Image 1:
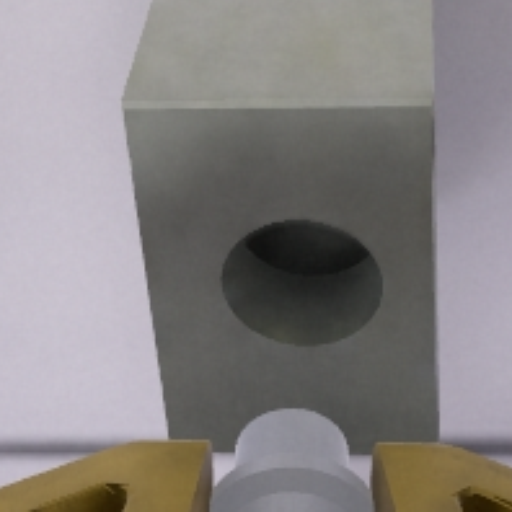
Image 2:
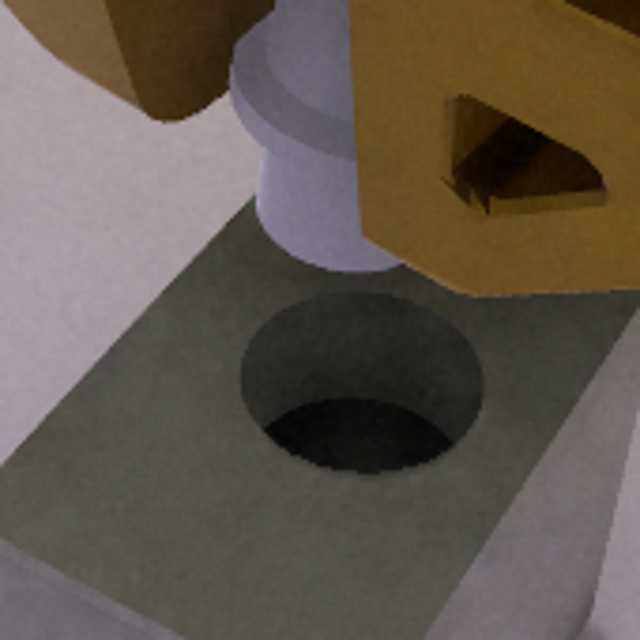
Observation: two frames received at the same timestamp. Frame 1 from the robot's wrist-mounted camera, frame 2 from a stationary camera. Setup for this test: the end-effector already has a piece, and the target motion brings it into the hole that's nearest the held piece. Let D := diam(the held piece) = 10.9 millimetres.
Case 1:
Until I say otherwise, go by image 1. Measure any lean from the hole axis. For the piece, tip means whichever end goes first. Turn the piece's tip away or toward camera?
toward
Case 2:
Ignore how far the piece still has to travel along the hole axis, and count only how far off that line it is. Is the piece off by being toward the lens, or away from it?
Away from the lens, 3.0 mm.
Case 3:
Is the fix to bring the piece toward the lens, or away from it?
Toward the lens, 3.0 mm.
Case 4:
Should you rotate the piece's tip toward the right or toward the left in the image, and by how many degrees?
Toward the right, 4°
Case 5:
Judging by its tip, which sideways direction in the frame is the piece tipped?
Left
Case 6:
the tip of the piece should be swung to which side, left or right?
right
